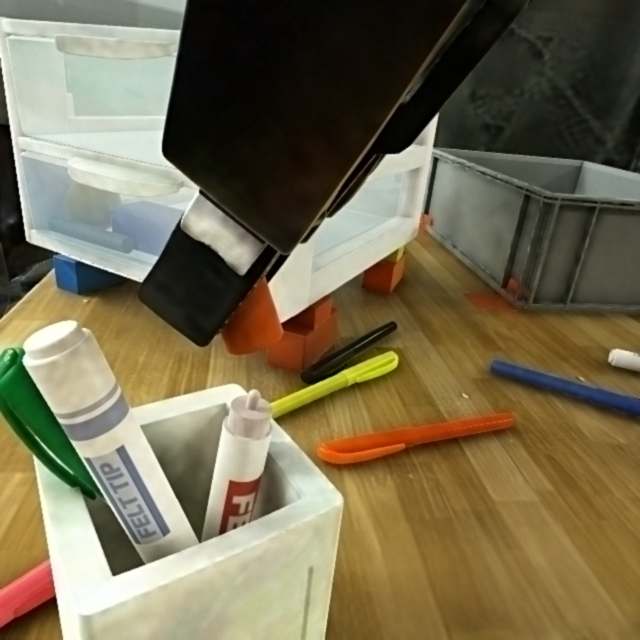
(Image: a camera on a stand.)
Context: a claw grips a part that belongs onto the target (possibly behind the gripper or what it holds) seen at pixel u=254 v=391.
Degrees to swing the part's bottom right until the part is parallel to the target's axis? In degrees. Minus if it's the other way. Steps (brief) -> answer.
Bottom at x=255, y=341
10 mm back along its center line: x=243, y=307
If it were straight, that would be at x=256, y=306
The difference has a component of 13.4 px left
At about 3.89 px/mm, that's 13.4 / 3.89 = 3.4 mm
Its rear end leans asin(3.4 / 10) = 20° that way, so its bottom points right
Answer: -20

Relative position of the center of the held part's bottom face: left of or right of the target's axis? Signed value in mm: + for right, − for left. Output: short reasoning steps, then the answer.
Bottom at x=255, y=341, target at x=254, y=391
Gap along the axis ≈ 15.8 mm
Pushed straight on, it lands at x=253, y=391
Its miss has a component of 1.1 px left
Scale that way ≈ 3.6 px/mm
Offset = 1.1 / 3.6 = 0.3 mm
Answer: -0.3

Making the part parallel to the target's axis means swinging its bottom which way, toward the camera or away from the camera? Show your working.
If it were straight, the part would be seen about 63° from end-on
It's seen about 70° from end-on
Its rear end leans 70 - 63 = 7° away from the camera, so its bottom points toward the camera
Answer: Away
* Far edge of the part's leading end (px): x=256, y=330
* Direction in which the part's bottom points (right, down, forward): [0.27, 0.90, 0.34]
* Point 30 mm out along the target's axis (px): x=258, y=291
